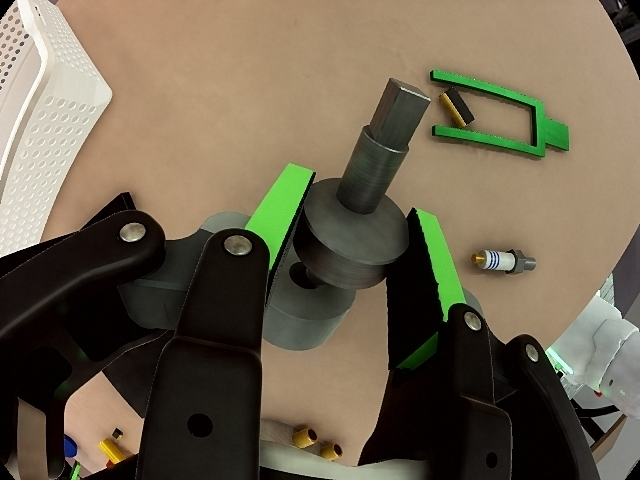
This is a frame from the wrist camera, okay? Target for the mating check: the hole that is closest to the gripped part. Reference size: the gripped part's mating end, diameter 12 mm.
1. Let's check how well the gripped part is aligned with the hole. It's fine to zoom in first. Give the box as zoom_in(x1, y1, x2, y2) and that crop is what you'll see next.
zoom_in(270, 200, 400, 330)
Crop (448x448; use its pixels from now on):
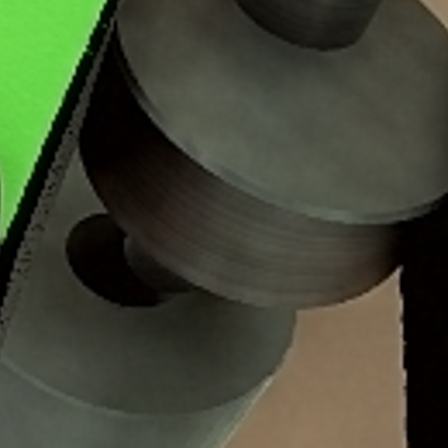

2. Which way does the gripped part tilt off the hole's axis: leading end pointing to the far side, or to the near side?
Far side

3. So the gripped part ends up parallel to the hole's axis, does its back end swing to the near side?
No
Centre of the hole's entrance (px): [126, 258]
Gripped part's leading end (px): [168, 255]
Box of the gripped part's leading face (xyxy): [123, 216, 213, 296]
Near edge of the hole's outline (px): [106, 299]
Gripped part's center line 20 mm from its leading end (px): [217, 159]
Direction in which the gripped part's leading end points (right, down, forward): [-0.27, 0.63, 0.73]
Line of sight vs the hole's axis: 45°
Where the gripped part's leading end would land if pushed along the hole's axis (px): [162, 268]
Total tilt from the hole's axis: 10°
